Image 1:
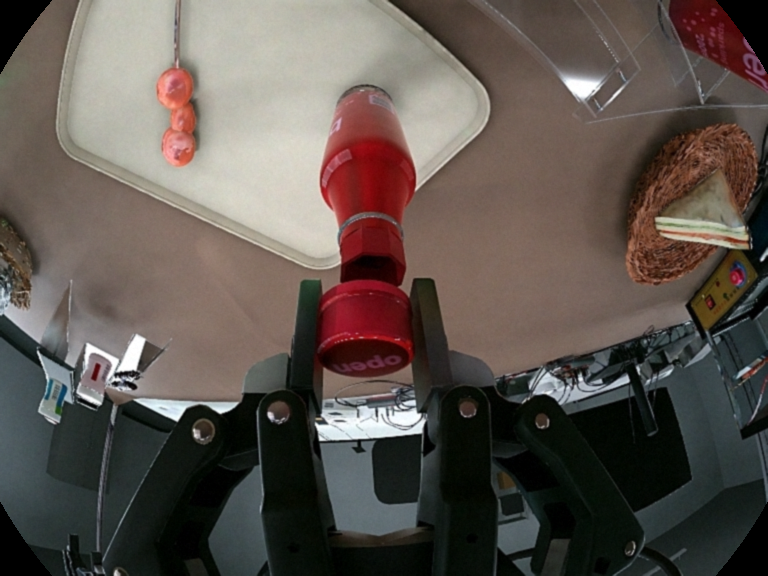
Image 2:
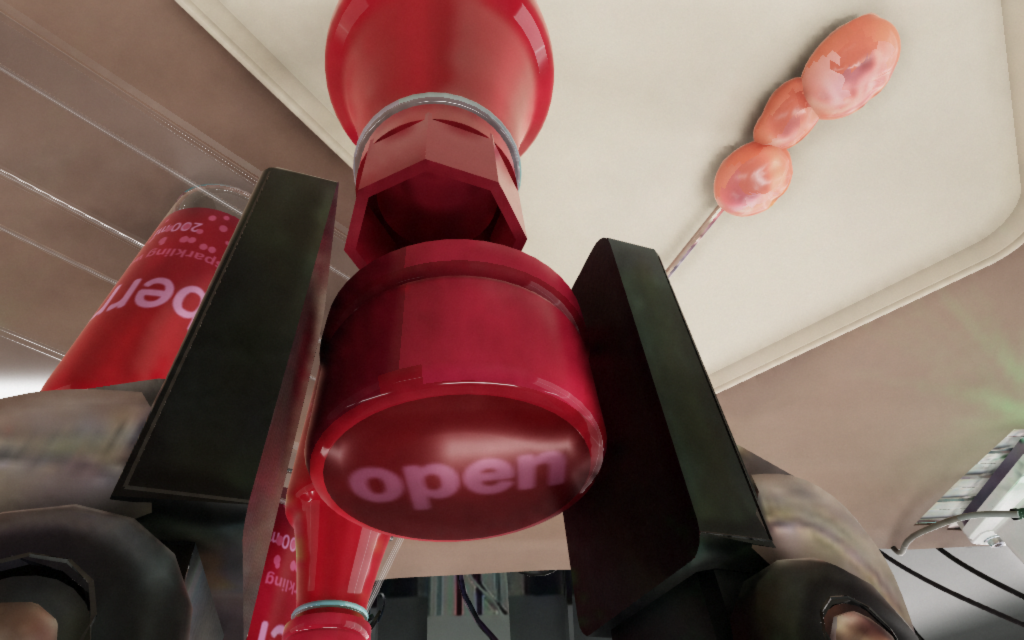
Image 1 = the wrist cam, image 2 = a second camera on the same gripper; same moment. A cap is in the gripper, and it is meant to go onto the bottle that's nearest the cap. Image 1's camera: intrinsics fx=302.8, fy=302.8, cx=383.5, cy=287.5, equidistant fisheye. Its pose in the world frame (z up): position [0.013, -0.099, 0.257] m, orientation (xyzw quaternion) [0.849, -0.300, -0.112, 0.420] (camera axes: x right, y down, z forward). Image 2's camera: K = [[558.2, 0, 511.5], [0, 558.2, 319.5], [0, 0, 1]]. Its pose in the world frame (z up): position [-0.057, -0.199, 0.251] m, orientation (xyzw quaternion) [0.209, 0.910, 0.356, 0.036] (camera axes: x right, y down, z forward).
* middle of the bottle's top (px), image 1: [372, 275]
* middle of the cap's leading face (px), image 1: [364, 310]
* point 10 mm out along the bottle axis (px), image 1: [373, 298]
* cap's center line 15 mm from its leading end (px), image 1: [365, 353]
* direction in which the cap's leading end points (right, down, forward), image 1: [-0.05, -0.77, 0.64]
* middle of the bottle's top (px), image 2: [436, 244]
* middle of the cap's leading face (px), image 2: [457, 344]
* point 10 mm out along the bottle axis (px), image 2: [434, 291]
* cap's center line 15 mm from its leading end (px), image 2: [460, 456]
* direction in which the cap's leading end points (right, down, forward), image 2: [-0.09, -0.68, 0.73]
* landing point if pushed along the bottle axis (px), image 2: [456, 261]
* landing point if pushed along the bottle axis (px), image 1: [363, 271]
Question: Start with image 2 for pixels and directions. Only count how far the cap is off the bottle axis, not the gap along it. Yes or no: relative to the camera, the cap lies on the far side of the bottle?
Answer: Yes
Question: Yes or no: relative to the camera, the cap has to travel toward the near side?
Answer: Yes
